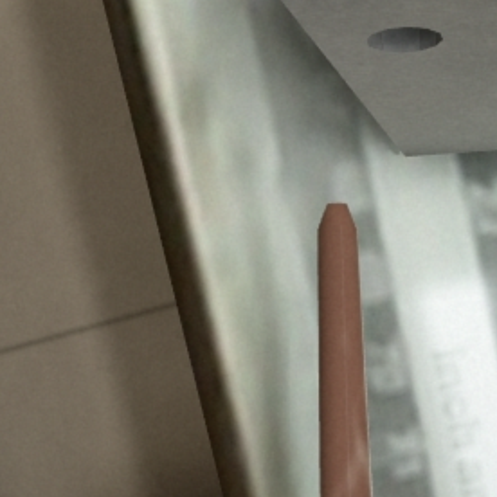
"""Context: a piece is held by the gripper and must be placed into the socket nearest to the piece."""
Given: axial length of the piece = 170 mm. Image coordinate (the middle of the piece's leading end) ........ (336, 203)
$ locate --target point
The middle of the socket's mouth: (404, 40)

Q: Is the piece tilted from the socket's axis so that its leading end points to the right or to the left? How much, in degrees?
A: 0°
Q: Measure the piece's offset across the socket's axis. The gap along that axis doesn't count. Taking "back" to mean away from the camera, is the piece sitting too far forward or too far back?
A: too far back
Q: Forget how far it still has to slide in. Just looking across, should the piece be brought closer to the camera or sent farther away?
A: closer
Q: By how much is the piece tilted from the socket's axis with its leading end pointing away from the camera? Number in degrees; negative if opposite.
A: -5
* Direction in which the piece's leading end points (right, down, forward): [-0.03, -0.99, -0.17]
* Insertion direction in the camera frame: [-0.02, -1.00, -0.08]
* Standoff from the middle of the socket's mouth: 12 mm
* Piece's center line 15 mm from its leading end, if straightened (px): (340, 395)
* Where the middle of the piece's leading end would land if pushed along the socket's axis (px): (333, 45)
